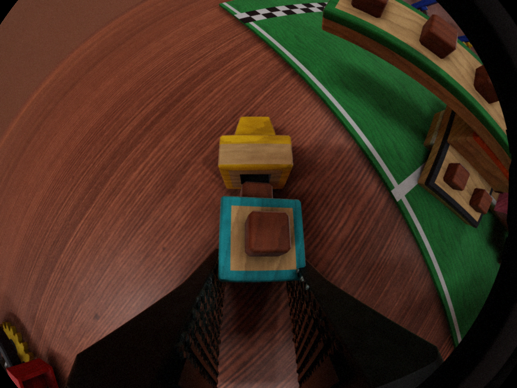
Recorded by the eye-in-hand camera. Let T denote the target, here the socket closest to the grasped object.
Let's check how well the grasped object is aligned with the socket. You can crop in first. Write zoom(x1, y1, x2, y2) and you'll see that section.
zoom(130, 150, 310, 330)
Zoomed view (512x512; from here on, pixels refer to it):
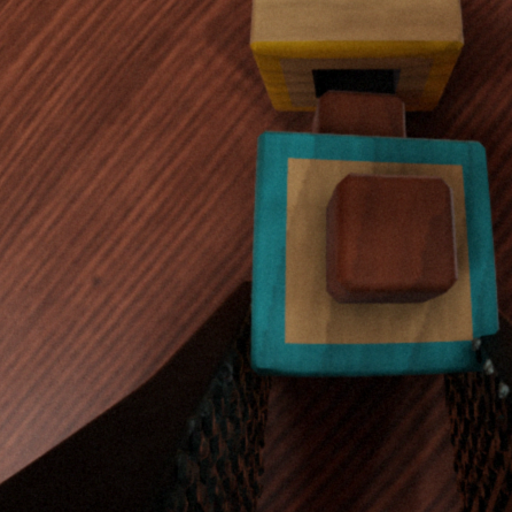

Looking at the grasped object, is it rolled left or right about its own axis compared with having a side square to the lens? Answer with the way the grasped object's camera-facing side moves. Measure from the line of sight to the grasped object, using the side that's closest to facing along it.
right

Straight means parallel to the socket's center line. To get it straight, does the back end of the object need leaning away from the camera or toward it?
Away from the camera

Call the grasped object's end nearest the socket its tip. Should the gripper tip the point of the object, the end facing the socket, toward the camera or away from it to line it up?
Toward the camera

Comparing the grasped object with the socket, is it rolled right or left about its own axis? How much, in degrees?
9 deg right

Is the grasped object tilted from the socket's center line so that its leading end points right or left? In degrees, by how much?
0 deg

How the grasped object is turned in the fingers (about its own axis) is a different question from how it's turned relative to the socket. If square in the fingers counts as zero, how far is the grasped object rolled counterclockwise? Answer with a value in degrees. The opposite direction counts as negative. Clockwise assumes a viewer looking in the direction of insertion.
-9

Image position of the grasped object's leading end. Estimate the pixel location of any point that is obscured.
(356, 106)

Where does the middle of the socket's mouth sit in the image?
(356, 84)

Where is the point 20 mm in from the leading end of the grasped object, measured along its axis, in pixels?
(358, 225)

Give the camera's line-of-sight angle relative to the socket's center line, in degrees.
70

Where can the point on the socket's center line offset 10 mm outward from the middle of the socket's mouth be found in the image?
(356, 142)

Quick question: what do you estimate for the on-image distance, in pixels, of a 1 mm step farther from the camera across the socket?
2.0

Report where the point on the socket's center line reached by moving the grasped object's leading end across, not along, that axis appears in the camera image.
(356, 107)
